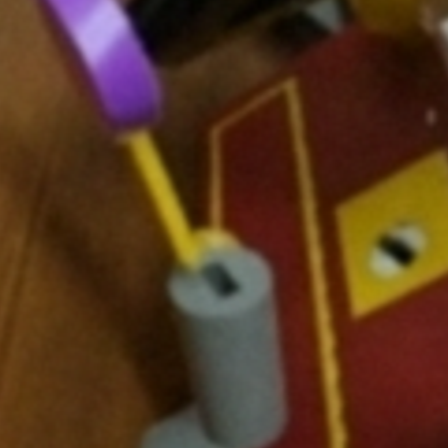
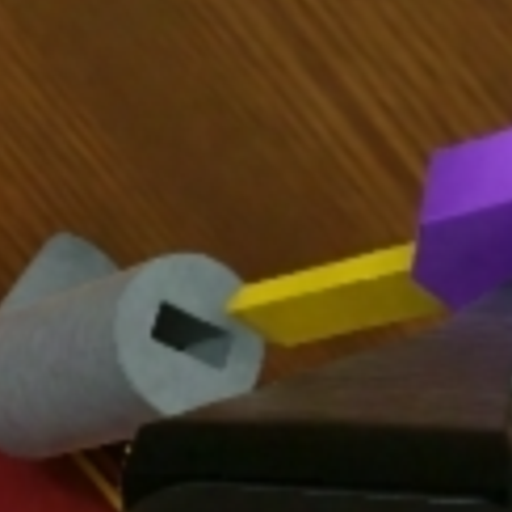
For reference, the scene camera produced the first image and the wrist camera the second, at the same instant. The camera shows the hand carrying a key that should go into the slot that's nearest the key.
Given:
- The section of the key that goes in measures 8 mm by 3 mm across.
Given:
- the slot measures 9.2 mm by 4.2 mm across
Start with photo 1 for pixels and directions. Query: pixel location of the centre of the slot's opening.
(219,279)
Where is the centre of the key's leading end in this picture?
(189,263)
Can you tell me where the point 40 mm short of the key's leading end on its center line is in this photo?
(97,55)
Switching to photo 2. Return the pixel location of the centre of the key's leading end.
(246,321)
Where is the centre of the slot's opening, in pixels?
(192,336)
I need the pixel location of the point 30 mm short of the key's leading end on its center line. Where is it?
(472,266)
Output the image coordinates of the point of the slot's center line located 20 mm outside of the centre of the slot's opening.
(297,305)
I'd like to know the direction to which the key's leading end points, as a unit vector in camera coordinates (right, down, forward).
[-0.72, 0.26, 0.65]
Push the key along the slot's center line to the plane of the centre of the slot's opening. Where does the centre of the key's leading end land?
(236,324)
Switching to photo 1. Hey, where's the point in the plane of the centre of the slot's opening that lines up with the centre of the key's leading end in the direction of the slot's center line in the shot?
(191,271)
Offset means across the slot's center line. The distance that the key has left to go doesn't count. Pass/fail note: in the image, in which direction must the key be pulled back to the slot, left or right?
Right
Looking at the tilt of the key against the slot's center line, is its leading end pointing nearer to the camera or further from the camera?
Nearer
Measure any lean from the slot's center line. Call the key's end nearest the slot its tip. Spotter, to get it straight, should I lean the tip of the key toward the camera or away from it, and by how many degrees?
Away from the camera, 10°
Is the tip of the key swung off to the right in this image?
Yes.
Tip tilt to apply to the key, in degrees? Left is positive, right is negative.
+10°
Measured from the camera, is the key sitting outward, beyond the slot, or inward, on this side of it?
Outward
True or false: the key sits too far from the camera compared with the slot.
True
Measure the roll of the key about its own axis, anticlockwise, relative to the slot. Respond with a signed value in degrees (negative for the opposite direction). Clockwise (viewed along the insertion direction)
-2
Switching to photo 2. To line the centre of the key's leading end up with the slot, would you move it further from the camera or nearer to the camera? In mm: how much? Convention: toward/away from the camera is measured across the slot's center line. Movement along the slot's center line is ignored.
Nearer, 5.5 mm
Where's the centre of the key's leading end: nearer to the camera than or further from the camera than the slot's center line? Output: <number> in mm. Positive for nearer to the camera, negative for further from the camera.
-5.5
